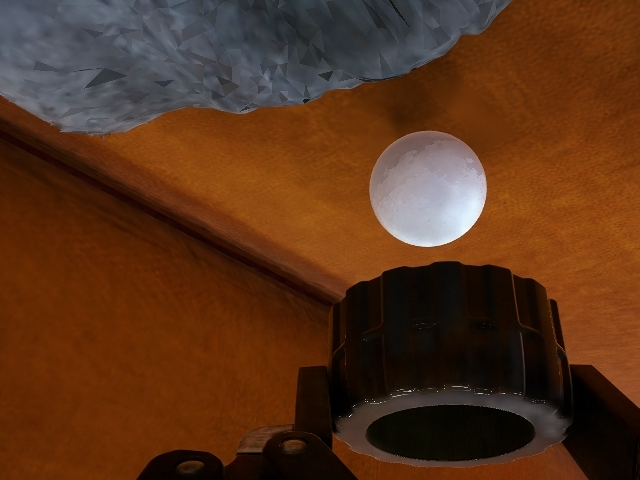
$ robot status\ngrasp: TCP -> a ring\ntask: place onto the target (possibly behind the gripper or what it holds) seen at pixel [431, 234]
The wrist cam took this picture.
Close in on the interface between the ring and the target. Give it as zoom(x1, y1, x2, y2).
zoom(270, 120, 600, 450)
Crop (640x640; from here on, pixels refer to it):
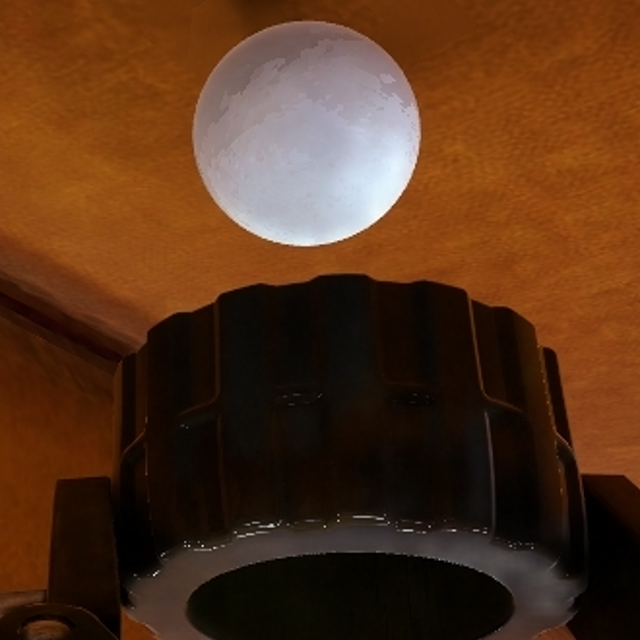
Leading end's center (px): (329, 390)
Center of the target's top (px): (312, 222)
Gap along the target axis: 31 mm
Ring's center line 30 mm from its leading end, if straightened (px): (347, 600)
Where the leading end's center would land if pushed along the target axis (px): (314, 213)
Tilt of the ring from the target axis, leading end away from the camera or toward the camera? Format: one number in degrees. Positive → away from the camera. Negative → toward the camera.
1
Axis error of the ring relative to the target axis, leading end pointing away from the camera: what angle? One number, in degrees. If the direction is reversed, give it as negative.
1
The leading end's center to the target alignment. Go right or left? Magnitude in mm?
0 mm
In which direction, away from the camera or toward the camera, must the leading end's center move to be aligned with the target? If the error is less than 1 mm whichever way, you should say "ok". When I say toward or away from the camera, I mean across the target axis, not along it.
Away
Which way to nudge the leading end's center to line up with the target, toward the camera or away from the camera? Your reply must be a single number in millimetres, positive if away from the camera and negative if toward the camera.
3
